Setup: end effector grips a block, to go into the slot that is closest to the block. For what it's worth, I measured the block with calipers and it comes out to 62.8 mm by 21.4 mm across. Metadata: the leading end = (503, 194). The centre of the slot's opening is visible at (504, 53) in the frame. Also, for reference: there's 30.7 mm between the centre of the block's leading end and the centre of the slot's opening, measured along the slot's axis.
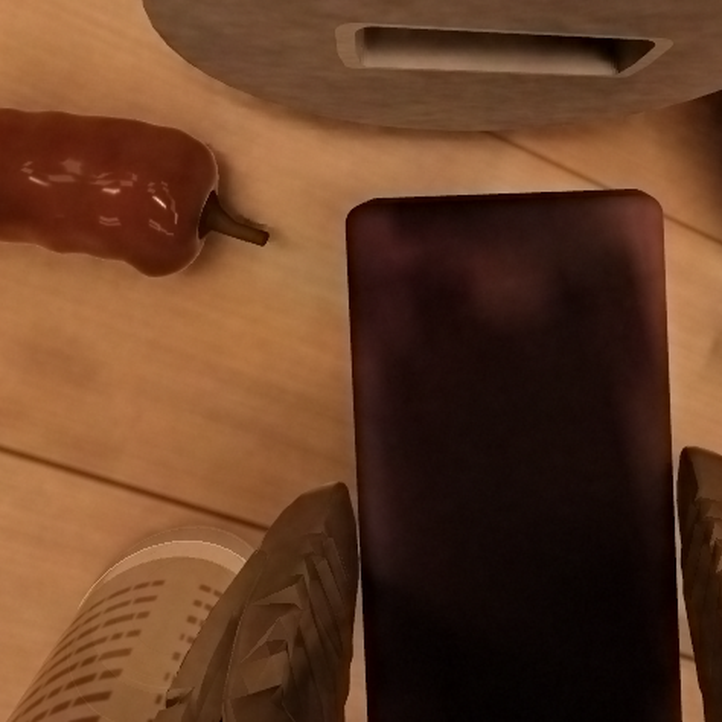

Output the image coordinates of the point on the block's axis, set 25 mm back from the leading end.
(507, 313)
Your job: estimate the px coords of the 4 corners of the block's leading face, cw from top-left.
(345, 206), (371, 194), (641, 185), (660, 195)
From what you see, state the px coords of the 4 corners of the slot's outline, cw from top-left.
(354, 25), (662, 40), (620, 75), (356, 66)
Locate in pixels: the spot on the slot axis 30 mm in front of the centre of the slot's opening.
(511, 190)
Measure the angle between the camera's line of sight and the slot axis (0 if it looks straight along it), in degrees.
68.6
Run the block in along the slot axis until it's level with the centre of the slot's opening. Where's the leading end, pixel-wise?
(497, 56)
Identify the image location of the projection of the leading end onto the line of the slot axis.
(511, 193)
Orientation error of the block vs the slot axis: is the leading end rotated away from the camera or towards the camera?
Towards
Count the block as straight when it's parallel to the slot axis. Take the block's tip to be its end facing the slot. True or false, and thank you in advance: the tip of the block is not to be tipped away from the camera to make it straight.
False
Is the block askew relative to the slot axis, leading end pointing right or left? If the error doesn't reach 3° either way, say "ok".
ok
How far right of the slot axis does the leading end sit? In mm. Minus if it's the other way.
-1.7
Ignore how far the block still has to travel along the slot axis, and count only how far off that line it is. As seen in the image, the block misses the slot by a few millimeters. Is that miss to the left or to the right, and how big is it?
To the left, 1.7 mm
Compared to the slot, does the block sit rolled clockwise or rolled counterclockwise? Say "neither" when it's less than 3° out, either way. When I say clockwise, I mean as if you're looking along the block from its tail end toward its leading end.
Counterclockwise
